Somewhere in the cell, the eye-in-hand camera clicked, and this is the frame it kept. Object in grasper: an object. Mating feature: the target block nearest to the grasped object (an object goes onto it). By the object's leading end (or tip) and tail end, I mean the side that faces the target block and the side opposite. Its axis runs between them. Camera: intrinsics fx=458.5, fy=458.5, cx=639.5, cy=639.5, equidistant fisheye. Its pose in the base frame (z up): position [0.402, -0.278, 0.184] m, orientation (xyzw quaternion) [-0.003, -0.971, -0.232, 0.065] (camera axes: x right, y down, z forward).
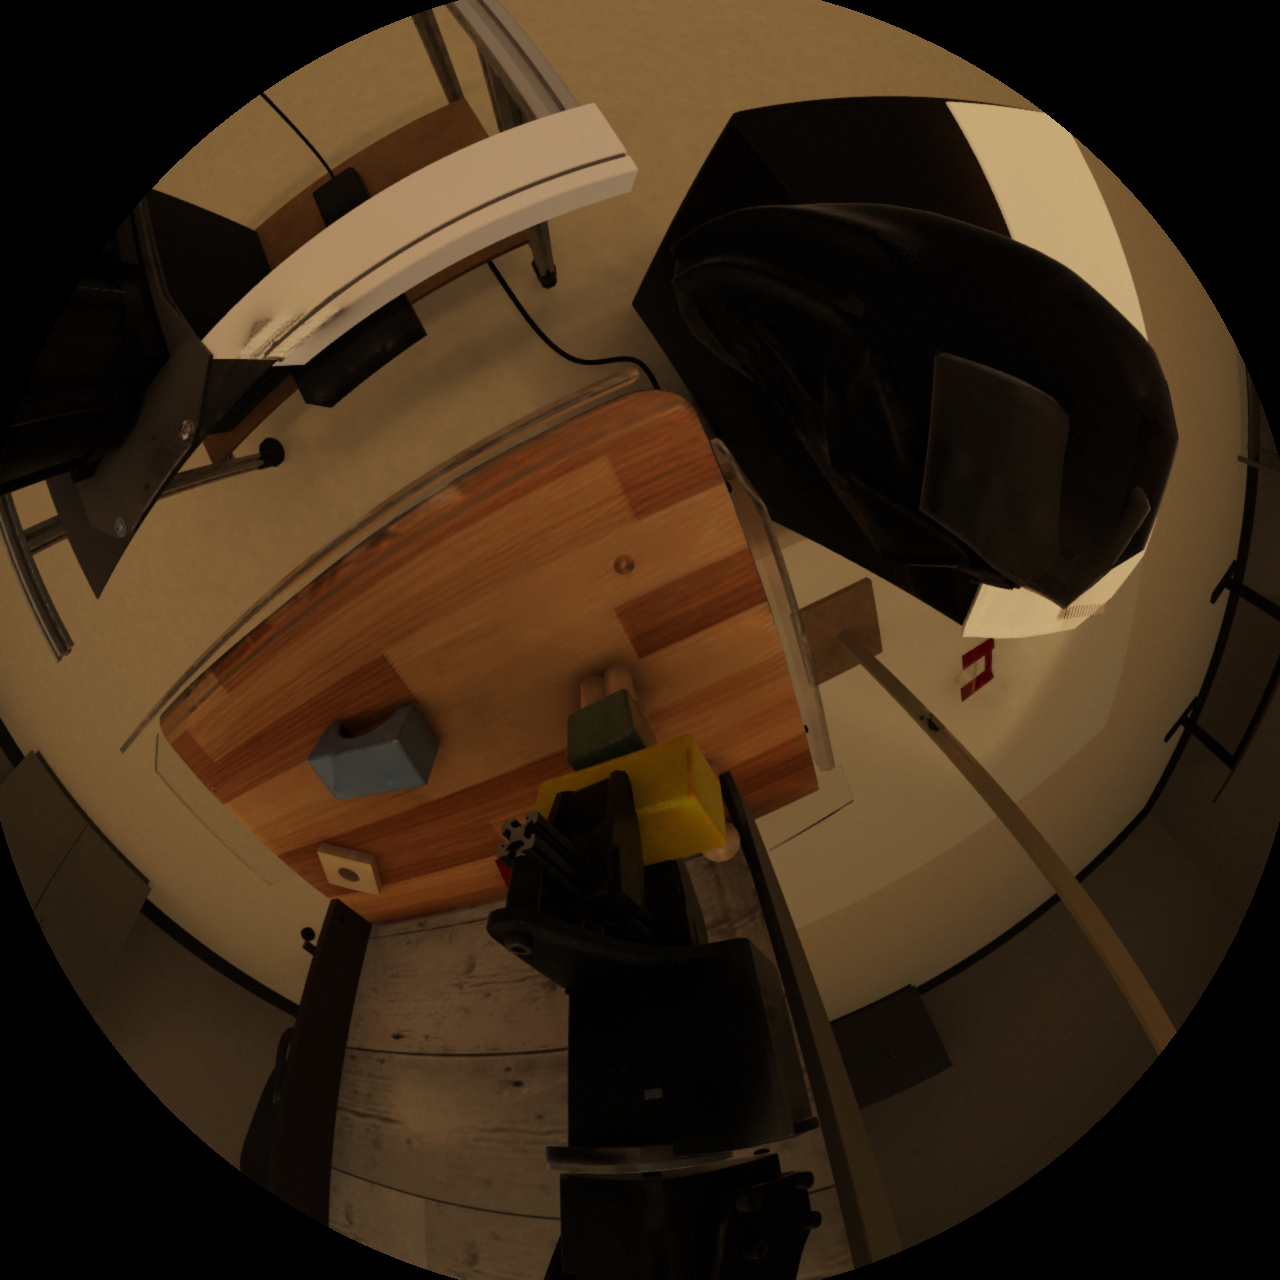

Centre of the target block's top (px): [617, 771]
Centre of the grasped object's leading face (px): [629, 783]
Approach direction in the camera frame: [-0.13, -0.45, 0.88]
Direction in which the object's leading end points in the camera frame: [0.04, -0.49, 0.87]
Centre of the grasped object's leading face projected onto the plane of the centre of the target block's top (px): [627, 769]
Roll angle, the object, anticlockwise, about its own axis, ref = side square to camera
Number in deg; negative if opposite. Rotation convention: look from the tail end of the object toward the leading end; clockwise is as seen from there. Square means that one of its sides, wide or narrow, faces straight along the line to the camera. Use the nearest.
31
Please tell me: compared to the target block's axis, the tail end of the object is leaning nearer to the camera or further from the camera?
Further
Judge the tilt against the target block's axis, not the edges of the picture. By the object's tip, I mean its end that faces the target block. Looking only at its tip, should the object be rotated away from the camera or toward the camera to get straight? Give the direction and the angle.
Away from the camera, 2°
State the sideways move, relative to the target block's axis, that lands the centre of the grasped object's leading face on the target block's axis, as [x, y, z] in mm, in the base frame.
[3.6, 0.4, 0.0]
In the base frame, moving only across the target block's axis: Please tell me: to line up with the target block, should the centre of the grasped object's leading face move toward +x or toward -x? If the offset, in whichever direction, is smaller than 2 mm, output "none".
+x
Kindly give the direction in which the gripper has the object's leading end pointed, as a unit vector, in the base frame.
[-0.17, -0.05, -0.98]
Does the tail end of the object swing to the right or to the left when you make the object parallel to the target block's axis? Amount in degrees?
Right, 10°
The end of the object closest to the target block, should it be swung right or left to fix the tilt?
It should be swung left.
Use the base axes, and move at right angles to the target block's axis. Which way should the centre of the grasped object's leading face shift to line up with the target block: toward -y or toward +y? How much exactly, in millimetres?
+y, 0.4 mm
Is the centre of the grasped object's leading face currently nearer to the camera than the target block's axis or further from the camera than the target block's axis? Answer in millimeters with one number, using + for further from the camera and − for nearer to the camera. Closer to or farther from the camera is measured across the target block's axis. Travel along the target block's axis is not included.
-0.1
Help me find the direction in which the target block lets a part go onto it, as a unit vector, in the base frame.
[0.00, 0.00, -1.00]
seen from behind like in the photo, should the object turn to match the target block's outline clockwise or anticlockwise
clockwise
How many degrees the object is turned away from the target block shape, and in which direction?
2° counterclockwise
